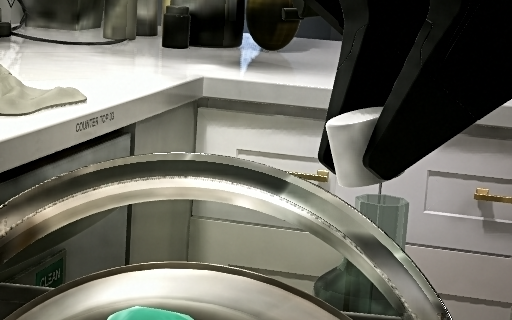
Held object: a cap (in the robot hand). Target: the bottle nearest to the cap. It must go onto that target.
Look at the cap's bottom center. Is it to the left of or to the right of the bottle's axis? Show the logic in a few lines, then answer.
Bottom at (372, 176), bottle at (382, 199)
Gap along the axis ≈ 8.0 mm
Pushed straight on, it lands at (370, 200)
Its miss has a component of 11.9 px left
Scale that way ≈ 3.01 px/mm
Offset = 11.9 / 3.01 = 4.0 mm
Answer: Left
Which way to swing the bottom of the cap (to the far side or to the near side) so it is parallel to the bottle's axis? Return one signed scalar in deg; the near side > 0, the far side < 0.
4
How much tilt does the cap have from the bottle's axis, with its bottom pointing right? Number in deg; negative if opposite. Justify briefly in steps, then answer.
Bottom at (372, 176)
20 mm back along its center line: (359, 118)
If it were straight, that would be at (377, 117)
The difference has a component of 17.8 px left
At about 3.06 px/mm, that's 17.8 / 3.06 = 5.8 mm
Its upper end leans asin(5.8 / 20) = 17° that way, so its bottom points right
Answer: 17
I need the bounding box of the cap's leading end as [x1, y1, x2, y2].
[338, 165, 406, 188]
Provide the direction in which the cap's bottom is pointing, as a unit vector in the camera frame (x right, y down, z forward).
[0.23, 0.95, 0.21]
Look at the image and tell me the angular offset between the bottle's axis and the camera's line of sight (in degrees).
78
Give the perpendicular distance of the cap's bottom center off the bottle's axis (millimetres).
4.6
